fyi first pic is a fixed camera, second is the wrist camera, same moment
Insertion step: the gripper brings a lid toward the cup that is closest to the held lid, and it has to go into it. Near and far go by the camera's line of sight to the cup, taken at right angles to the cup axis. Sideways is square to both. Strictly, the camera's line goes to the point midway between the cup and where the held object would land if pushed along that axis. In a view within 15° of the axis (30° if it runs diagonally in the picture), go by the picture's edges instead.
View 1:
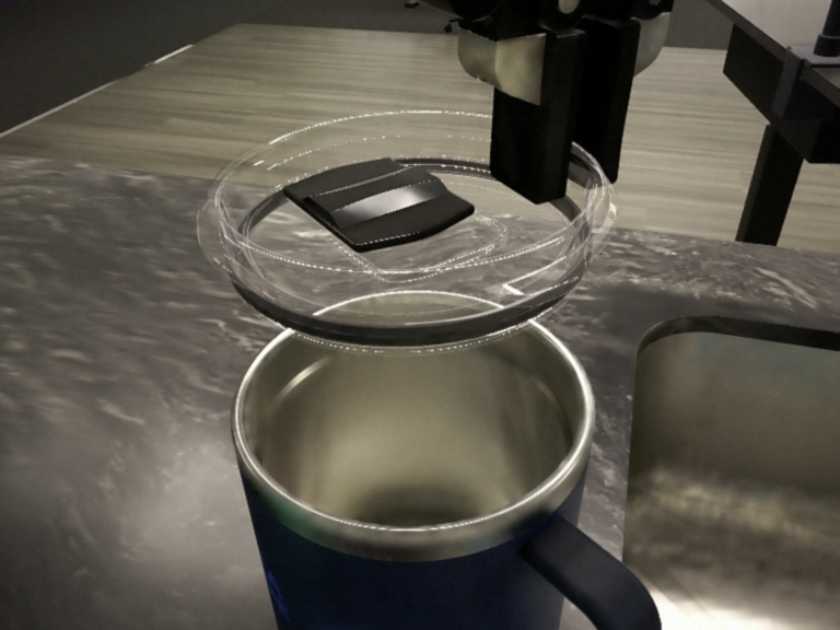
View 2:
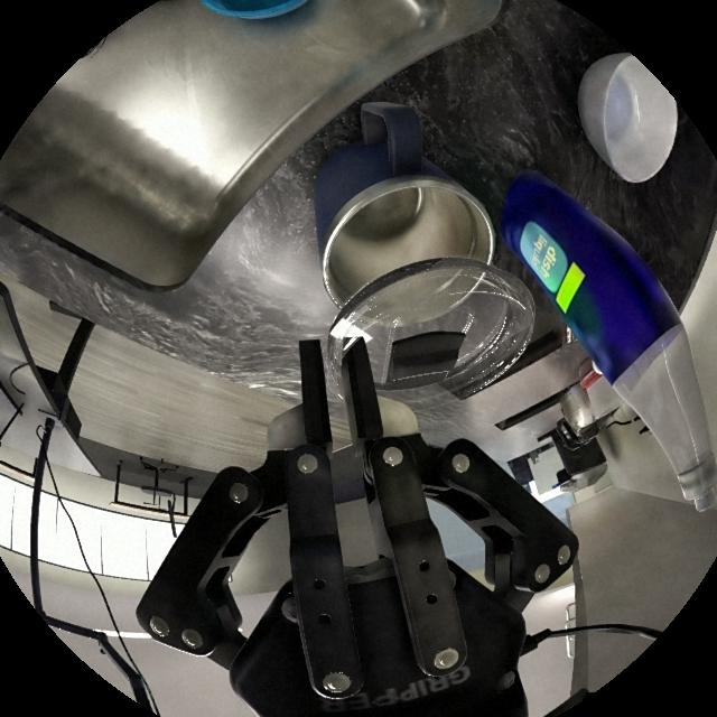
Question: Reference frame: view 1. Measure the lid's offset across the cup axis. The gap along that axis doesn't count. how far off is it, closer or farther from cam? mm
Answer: farther, 9.2 mm
